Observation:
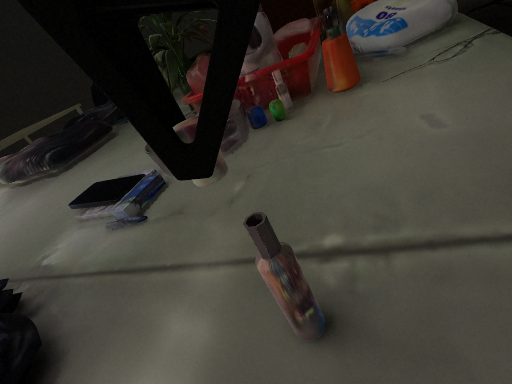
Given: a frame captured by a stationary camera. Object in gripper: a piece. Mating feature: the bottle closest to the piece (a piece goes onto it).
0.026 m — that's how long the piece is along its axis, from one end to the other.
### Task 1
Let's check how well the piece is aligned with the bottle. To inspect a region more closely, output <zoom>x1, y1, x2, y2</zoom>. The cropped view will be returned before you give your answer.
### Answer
<zoom>100, 60, 300, 260</zoom>
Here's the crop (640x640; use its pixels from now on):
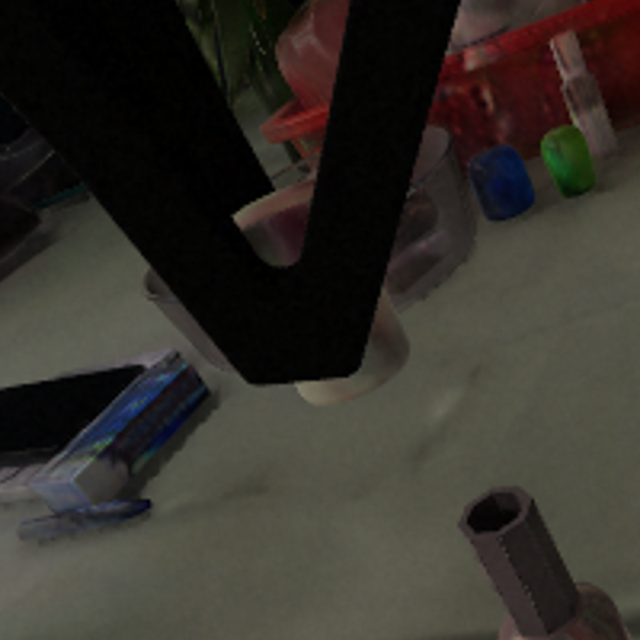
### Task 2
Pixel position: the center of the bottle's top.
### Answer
(494, 511)
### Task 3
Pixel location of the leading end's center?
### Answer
(359, 374)
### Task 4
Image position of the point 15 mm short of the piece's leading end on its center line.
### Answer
(311, 280)
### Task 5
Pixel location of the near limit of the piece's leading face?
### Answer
(369, 396)
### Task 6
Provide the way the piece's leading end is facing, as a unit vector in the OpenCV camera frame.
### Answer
[0.35, 0.81, 0.48]
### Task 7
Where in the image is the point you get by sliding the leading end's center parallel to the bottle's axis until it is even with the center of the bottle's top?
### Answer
(450, 535)
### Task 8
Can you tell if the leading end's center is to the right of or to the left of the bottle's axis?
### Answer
left
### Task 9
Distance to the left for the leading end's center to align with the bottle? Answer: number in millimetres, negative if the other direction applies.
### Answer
-7.9
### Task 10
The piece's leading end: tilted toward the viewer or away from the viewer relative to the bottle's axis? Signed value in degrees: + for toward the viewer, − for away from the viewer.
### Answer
+2
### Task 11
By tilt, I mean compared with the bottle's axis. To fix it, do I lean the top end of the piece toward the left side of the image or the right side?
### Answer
Left side
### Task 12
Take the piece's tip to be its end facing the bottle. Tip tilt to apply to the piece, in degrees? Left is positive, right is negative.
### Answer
-3°
